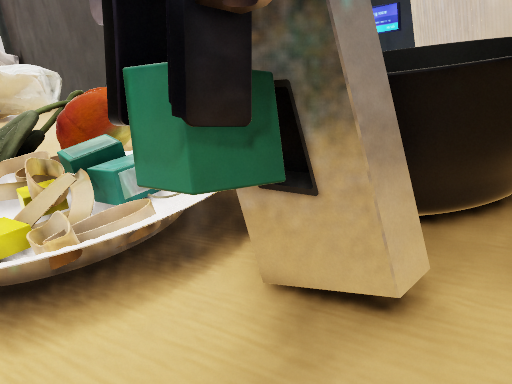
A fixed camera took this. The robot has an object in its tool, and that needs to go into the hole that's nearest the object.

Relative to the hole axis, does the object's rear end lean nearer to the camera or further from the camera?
Nearer

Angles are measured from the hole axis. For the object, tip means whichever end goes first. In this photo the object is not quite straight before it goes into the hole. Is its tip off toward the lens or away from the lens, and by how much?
Away from the lens, 7°
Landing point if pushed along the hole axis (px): (274, 119)
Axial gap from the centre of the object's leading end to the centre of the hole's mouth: 11 mm
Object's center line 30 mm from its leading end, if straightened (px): (169, 152)
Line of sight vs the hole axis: 44 degrees

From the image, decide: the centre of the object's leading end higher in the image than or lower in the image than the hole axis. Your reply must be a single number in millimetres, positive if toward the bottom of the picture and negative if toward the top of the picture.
-5

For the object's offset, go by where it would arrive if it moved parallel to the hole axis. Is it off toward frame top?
Yes
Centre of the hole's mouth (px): (272, 137)

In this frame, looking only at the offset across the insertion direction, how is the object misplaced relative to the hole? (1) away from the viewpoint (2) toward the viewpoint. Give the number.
2

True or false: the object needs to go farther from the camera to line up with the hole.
True
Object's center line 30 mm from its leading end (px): (171, 124)
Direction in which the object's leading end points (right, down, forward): [0.65, -0.09, 0.76]
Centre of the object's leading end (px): (251, 126)
